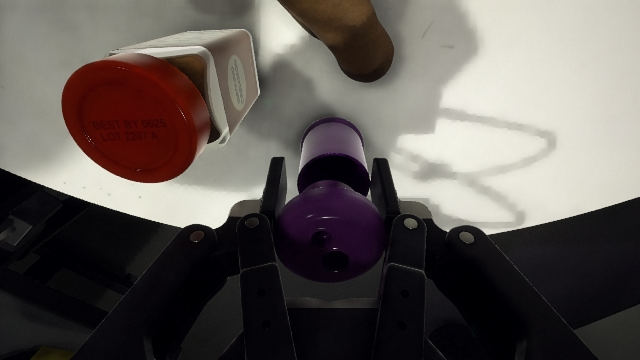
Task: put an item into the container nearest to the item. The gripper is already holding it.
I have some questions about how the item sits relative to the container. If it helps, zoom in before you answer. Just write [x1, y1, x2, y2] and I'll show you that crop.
[240, 120, 430, 310]
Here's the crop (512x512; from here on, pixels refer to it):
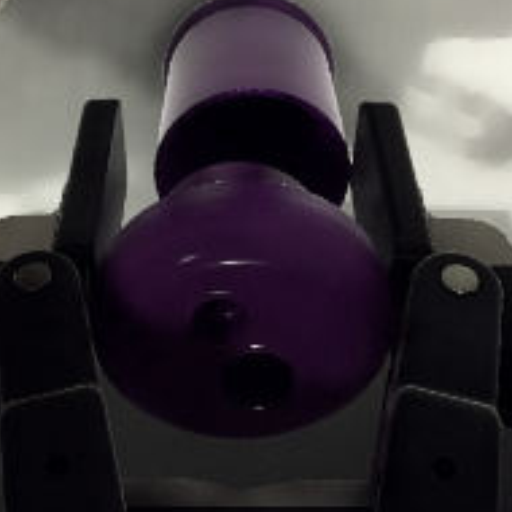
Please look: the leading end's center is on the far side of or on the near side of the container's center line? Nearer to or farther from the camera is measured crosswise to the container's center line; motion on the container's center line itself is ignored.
Near side
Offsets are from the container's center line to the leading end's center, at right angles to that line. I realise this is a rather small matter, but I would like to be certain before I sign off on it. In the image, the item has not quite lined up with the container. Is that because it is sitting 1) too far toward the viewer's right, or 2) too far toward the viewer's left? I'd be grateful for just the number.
2
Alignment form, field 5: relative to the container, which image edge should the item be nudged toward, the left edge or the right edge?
Right edge
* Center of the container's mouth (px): (252, 176)
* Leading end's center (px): (237, 231)
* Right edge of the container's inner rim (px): (344, 174)
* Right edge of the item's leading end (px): (320, 229)
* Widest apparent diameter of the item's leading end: 165 px
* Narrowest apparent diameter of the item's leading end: 132 px
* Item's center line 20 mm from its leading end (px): (240, 309)
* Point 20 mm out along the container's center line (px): (254, 232)
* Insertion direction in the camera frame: [0.02, -0.53, 0.85]
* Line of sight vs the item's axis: 37 deg
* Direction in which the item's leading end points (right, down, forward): [0.00, -0.53, 0.85]
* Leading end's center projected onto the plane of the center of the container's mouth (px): (237, 138)
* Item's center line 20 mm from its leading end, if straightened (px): (238, 309)
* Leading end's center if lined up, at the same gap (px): (255, 273)
